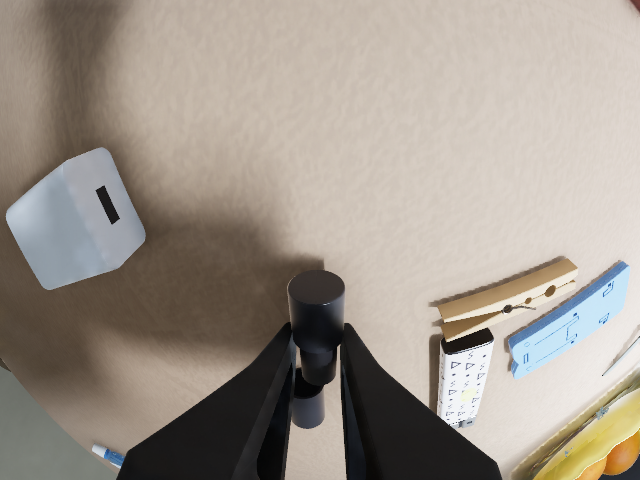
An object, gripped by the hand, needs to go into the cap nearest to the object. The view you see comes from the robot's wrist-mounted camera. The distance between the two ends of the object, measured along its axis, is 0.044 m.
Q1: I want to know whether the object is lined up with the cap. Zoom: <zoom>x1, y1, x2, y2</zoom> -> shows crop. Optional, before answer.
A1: <zoom>220, 270, 420, 470</zoom>
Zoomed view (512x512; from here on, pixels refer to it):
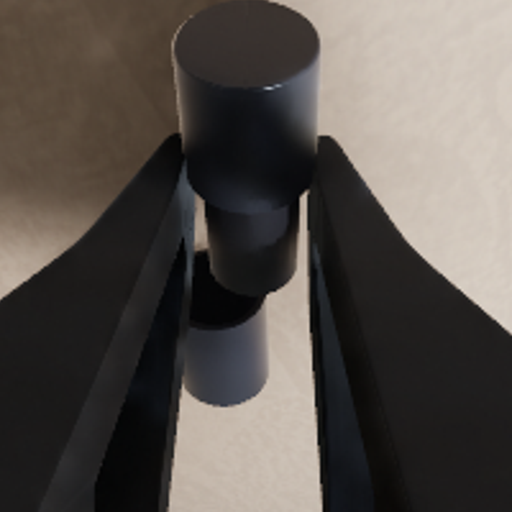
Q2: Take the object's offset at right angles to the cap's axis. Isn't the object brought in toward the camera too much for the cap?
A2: Yes
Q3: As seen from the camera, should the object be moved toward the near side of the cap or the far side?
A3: far
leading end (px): [253, 260]
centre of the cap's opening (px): [214, 287]
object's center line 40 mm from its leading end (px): [247, 62]
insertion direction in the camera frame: [0.03, 0.89, 0.46]
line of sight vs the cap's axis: 35.7°
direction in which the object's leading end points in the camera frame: [0.02, 0.87, 0.48]
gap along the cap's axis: 11.9 mm
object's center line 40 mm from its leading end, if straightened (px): [244, 57]
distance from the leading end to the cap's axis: 7.7 mm
